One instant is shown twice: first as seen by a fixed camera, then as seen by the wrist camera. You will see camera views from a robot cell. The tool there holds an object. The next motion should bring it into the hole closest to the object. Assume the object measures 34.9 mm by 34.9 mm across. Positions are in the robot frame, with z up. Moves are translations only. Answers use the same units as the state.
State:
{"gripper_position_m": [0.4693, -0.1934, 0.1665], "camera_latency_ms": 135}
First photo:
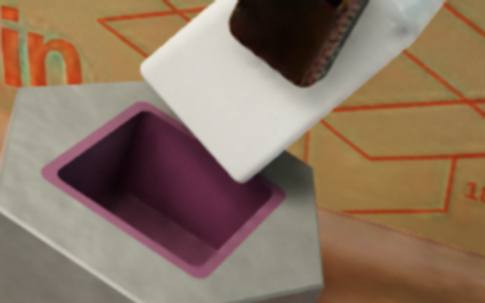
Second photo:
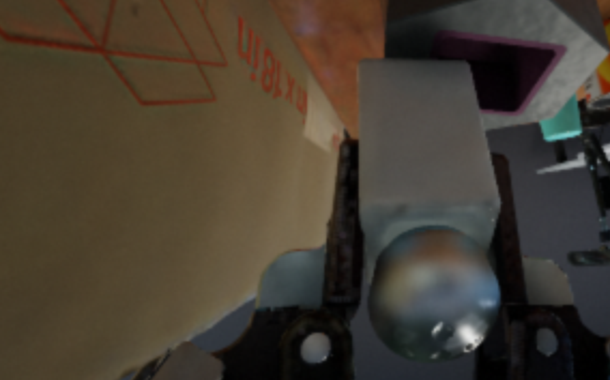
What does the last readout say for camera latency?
135 ms
